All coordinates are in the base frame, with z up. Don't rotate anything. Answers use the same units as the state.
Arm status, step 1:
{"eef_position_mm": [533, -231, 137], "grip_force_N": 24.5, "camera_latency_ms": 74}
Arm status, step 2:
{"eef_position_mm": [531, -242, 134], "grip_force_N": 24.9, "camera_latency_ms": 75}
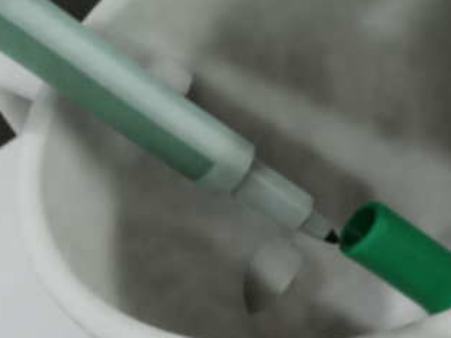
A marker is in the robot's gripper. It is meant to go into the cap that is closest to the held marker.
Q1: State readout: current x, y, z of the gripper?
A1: [531, -242, 134]
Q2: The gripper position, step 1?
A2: [533, -231, 137]
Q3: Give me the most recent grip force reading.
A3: 24.9 N
